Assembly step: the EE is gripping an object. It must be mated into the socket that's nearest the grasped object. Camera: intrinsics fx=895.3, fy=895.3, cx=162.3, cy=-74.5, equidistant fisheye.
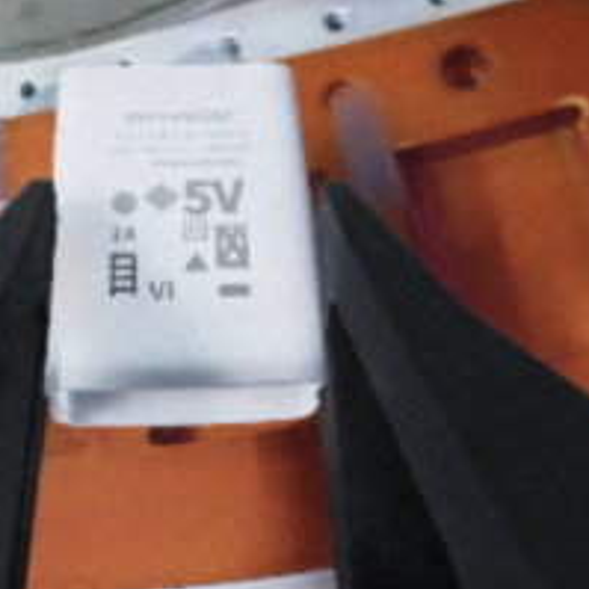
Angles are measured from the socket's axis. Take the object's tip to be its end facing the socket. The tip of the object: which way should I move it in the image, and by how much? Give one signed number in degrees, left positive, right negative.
-15°
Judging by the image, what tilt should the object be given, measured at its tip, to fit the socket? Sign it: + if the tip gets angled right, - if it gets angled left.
15°
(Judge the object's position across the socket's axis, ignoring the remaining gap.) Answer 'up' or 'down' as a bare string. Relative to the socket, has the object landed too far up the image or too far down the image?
down
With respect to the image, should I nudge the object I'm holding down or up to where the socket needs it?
up
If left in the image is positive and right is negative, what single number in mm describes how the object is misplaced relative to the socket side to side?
+4.1 mm
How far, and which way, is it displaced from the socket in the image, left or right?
4.1 mm left
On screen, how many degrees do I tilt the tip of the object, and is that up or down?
2°, up
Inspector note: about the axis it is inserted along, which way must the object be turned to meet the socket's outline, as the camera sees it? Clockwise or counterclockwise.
counterclockwise
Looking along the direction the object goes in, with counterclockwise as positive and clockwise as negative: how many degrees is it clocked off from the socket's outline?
-4°
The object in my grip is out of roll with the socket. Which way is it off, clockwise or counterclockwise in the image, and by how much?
Clockwise, by 4°.
